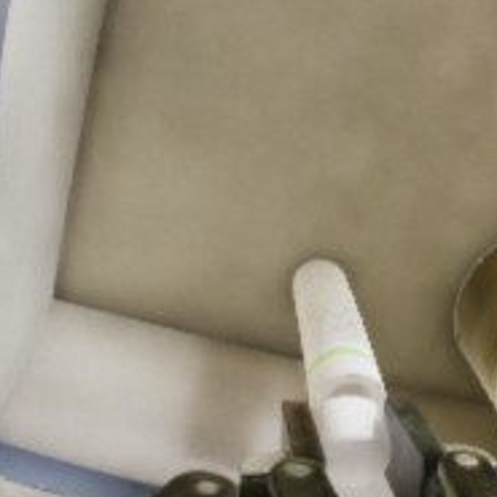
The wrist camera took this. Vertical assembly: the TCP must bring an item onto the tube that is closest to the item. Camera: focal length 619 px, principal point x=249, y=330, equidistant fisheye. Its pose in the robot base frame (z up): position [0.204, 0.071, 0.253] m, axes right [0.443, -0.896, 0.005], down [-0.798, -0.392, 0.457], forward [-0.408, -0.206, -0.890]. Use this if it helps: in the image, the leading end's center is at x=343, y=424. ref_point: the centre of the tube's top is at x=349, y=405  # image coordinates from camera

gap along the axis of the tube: 15.0 mm

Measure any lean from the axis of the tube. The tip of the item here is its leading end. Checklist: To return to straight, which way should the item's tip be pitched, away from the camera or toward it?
The tip should be pitched 12.9° away from the camera.

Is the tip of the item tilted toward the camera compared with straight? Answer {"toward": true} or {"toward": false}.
{"toward": true}
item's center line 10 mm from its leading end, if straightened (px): x=347, y=446

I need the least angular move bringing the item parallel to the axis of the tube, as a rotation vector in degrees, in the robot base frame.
[-6, 12, 0]

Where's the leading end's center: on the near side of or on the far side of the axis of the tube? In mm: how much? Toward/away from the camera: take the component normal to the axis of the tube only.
4.5 mm to the near side

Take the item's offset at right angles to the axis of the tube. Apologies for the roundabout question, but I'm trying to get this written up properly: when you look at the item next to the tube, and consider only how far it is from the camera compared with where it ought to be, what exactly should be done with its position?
Move it farther from the camera

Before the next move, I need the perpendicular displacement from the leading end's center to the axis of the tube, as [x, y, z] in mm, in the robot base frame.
[-1.3, -5.3, 0.0]

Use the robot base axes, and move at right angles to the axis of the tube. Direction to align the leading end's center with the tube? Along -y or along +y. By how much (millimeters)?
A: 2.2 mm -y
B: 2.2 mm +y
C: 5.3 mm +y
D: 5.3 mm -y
D

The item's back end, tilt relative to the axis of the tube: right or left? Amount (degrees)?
3.1° left
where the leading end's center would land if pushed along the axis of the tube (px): x=336, y=395
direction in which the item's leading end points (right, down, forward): [-0.01, -0.65, 0.76]

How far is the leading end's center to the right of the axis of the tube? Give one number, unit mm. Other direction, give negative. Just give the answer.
-3.1
